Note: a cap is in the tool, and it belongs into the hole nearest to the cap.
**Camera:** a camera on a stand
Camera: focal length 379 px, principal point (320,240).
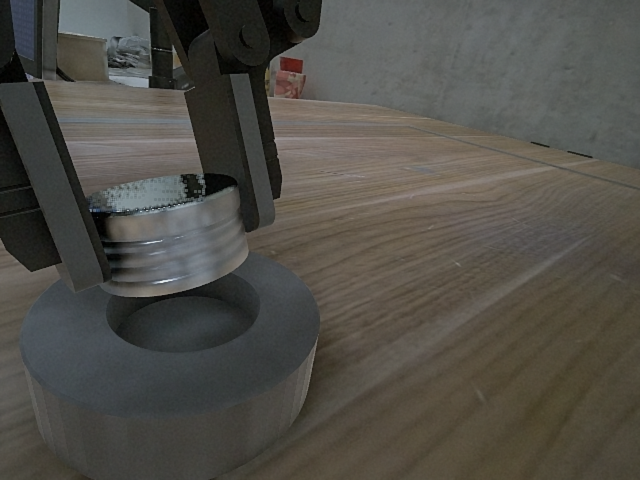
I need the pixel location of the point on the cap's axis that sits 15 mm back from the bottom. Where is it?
(163,203)
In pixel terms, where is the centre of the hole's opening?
(188,302)
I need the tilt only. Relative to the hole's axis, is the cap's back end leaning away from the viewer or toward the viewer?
away
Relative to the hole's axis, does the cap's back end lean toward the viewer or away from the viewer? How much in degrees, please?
away, 8°
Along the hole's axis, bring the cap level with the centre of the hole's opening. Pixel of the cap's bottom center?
(177,296)
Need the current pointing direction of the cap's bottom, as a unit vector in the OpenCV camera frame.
[0.08, 0.93, 0.36]
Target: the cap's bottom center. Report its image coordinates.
(177,261)
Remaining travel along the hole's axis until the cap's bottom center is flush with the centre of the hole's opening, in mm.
10.7 mm
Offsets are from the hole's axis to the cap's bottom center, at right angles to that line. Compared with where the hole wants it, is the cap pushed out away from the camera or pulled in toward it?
Pushed out
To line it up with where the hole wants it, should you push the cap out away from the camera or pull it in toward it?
Pull in
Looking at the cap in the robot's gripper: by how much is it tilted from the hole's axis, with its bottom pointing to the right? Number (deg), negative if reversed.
12
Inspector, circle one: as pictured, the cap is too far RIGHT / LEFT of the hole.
Left
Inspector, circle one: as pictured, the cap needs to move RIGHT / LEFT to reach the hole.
Right
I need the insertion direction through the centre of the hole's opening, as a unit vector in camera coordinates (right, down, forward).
[-0.15, 0.89, 0.42]
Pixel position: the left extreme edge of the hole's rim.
(106,306)
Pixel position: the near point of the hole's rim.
(189,352)
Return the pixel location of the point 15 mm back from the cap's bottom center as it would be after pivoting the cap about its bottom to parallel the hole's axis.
(177,205)
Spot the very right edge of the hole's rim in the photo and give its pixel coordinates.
(259,298)
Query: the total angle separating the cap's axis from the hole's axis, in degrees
14°
